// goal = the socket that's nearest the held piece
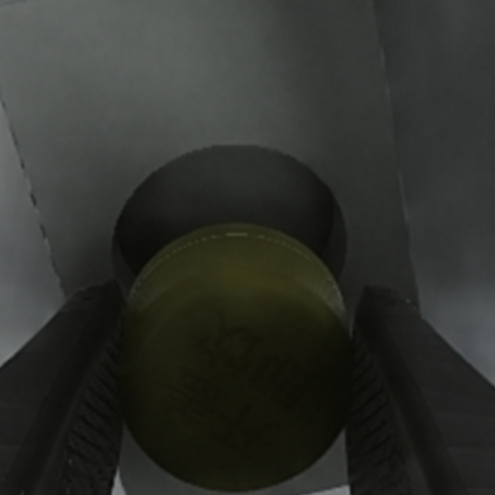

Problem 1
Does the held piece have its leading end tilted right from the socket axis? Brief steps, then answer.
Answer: Leading end at (234, 326)
10 mm back along its center line: (236, 362)
If it were straight, that would be at (241, 373)
The difference has a component of 3.5 px left
At about 7.67 px/mm, that's 3.5 / 7.67 = 0.5 mm
Its rear end leans asin(0.5 / 10) = 3° that way, so its leading end points right
Final answer: yes

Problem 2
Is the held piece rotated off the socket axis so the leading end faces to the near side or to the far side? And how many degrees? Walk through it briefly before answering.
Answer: Leading end at (234, 326)
10 mm back along its center line: (236, 362)
If it were straight, that would be at (241, 373)
The difference has a component of 10.8 px to the near side
At about 6.3 px/mm, that's 10.8 / 6.3 = 1.7 mm
Its rear end leans asin(1.7 / 10) = 10° that way, so its leading end points to the far side
Final answer: 10° to the far side

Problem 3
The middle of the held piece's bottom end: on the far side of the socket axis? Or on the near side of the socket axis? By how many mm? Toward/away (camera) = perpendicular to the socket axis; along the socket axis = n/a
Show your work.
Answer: Leading end at (234, 326), socket at (230, 251)
Gap along the axis ≈ 6.7 mm
Pushed straight in, it lands at (230, 299)
Its miss has a component of 47.0 px to the far side
Scale that way ≈ 5.85 px/mm
Offset = 47.0 / 5.85 = 8.0 mm
Final answer: 8.0 mm to the far side
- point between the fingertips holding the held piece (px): (236, 345)
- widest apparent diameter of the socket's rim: 237 px
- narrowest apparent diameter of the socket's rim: 204 px
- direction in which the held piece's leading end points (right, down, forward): [-0.04, -0.18, 0.98]
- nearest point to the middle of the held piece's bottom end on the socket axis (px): (234, 277)
